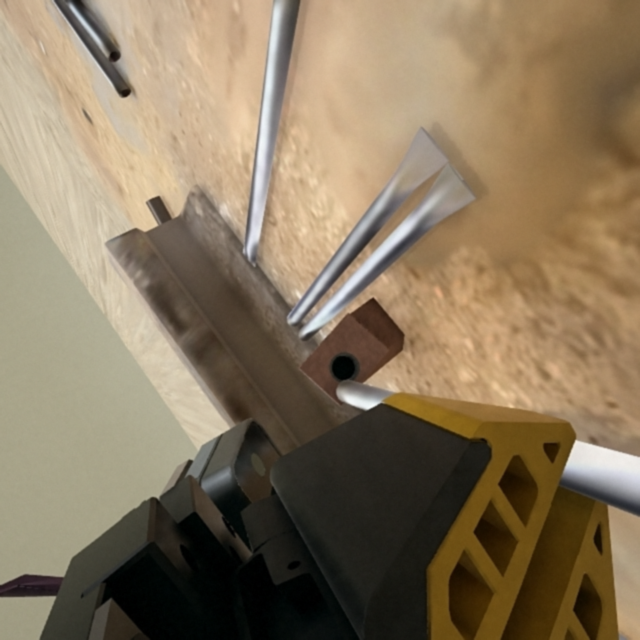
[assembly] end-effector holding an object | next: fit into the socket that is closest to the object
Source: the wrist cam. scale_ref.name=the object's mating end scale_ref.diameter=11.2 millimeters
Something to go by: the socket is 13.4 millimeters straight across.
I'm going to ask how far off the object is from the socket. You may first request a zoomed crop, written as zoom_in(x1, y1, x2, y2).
zoom_in(280, 330, 390, 440)
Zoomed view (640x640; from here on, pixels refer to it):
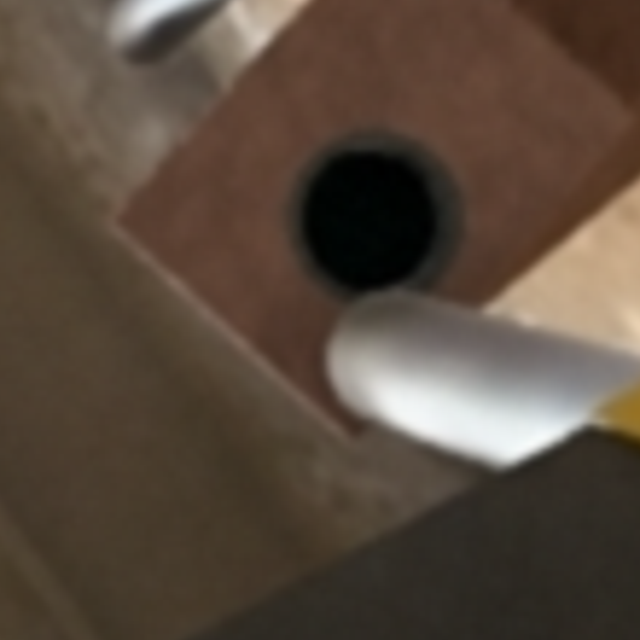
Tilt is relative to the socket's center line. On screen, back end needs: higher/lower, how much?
Higher, 6°
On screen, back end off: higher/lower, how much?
Lower, 6°
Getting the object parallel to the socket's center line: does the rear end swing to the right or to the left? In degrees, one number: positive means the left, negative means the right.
19
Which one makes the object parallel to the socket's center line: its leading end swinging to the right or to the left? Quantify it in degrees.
Right, 19°
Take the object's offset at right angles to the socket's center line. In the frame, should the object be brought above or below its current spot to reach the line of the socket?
Above
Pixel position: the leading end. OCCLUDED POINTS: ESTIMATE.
[388, 355]
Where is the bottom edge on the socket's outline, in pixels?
[376, 294]
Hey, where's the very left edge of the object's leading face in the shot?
[327, 358]
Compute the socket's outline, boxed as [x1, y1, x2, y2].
[301, 144, 449, 293]
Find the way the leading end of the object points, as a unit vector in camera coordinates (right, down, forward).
[-0.36, 0.01, 0.93]
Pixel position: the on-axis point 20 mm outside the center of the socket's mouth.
[398, 212]
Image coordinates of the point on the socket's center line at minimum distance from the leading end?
[391, 214]
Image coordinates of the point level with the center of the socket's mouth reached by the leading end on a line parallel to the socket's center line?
[373, 351]
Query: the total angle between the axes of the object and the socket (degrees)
20°
